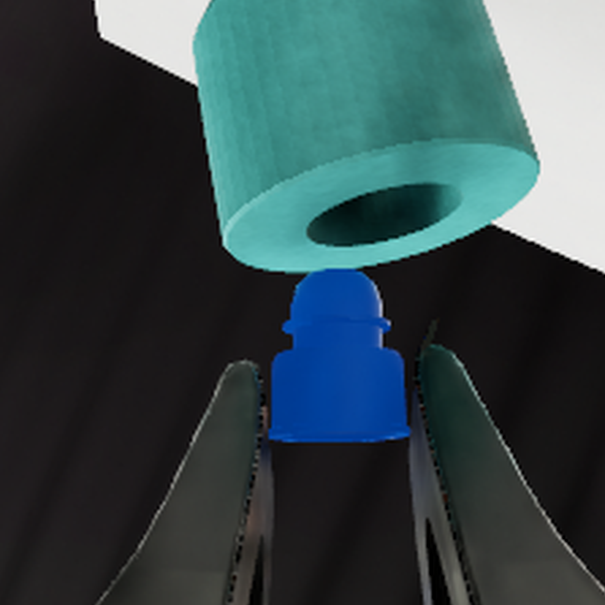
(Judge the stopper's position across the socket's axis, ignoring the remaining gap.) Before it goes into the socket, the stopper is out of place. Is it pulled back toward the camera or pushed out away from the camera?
Pushed out

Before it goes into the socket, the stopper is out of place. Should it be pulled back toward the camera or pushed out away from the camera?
Pulled back

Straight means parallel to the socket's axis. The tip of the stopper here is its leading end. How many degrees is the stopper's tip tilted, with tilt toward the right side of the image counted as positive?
11°

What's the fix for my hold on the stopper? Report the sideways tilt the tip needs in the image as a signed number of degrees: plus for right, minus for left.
-11°

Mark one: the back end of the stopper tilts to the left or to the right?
left

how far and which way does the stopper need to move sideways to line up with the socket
7.5 mm right

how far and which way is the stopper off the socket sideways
7.5 mm left

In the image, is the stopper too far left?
Yes
